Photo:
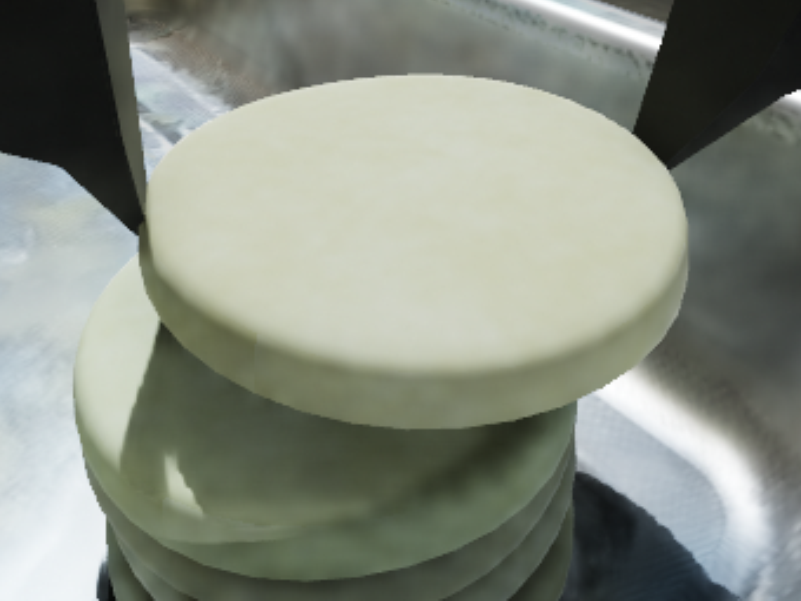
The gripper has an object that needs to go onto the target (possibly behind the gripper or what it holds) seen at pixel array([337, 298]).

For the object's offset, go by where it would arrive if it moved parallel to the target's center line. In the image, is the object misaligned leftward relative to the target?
No
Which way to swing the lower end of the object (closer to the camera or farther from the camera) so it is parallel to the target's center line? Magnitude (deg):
Farther, 0.1 degrees
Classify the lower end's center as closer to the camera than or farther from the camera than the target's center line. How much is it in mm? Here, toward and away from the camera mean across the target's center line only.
Farther, 1.6 mm
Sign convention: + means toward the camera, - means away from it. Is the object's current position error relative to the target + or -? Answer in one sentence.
The error is -.
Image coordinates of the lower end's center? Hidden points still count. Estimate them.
(410, 228)
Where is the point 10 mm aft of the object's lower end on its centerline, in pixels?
(412, 169)
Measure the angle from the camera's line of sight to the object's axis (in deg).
55.1 degrees
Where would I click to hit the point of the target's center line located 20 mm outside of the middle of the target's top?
(335, 184)
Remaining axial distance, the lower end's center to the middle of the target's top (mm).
11.3 mm
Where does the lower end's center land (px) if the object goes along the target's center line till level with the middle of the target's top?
(409, 291)
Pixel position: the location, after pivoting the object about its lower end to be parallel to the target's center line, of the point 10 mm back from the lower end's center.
(411, 169)
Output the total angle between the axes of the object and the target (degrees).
0.8 degrees
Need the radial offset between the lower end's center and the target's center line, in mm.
10.9 mm
